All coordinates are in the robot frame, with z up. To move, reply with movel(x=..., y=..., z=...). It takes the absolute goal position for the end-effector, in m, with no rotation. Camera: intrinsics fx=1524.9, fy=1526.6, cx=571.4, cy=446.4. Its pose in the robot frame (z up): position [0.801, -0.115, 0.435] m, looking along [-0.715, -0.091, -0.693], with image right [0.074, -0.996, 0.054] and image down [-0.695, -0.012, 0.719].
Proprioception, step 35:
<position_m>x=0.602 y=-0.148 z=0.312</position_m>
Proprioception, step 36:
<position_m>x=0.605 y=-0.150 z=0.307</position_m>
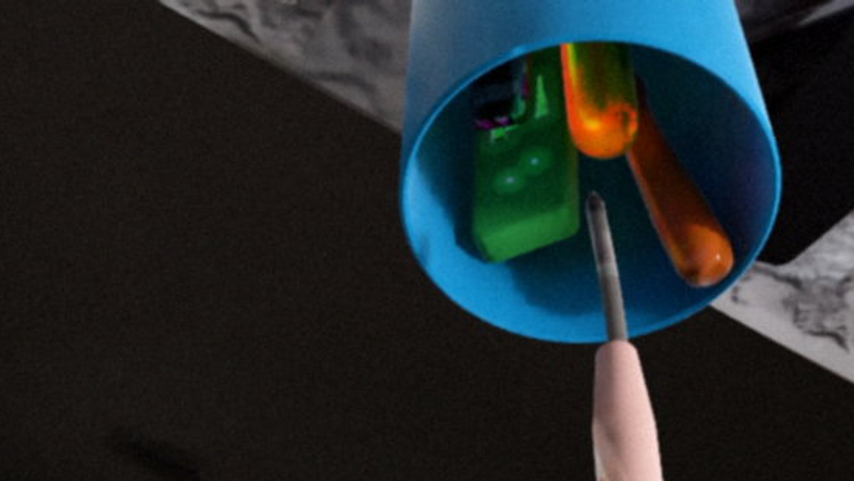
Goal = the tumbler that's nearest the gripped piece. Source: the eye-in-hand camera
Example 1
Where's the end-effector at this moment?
x=0.605 y=-0.150 z=0.307
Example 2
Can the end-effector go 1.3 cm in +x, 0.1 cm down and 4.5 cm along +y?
movel(x=0.618, y=-0.105, z=0.306)
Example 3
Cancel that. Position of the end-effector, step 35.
x=0.602 y=-0.148 z=0.312
